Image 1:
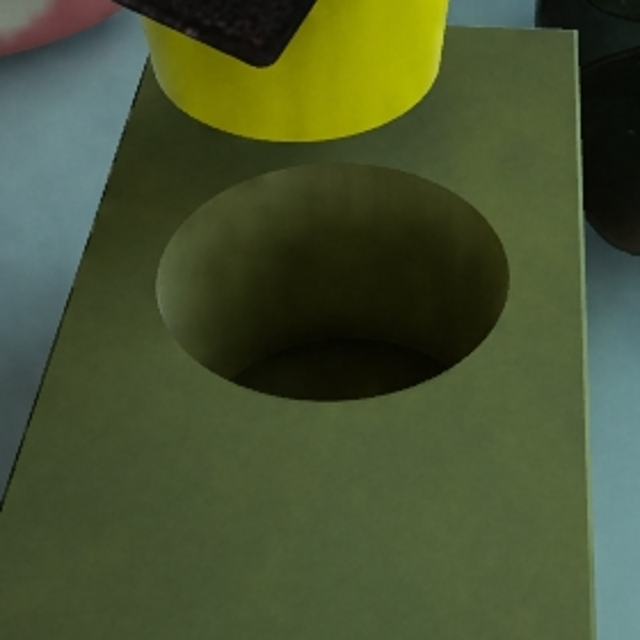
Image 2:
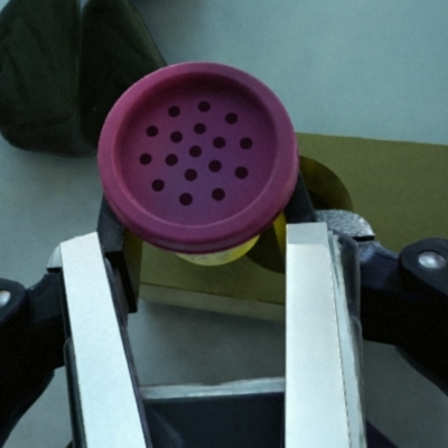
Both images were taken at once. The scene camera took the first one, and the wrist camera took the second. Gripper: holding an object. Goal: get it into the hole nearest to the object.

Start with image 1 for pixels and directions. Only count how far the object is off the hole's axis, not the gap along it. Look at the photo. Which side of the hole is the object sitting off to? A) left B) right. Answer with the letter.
A

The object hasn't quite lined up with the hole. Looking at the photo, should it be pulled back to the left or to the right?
It should be pulled back to the right.

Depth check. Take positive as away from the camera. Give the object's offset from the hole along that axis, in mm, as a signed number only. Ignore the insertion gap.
+26.9
